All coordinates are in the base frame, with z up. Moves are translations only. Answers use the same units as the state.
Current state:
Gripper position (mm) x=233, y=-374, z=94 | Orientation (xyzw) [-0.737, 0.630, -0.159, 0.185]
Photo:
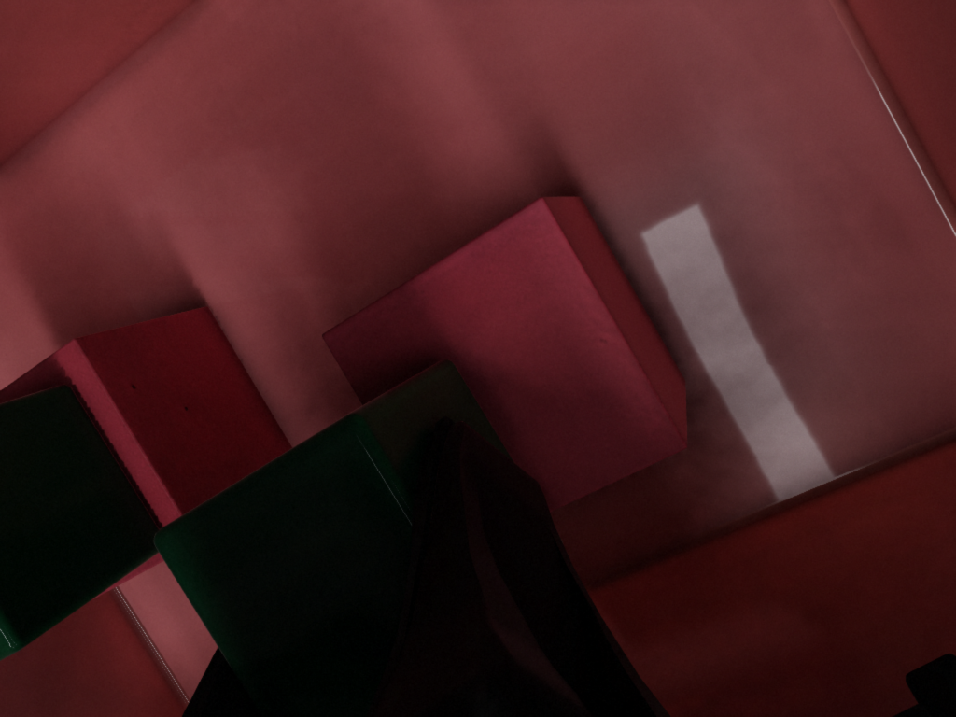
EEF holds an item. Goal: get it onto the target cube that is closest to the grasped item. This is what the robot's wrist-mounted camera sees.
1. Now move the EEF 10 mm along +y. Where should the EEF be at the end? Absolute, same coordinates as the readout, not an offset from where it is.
x=233, y=-364, z=94
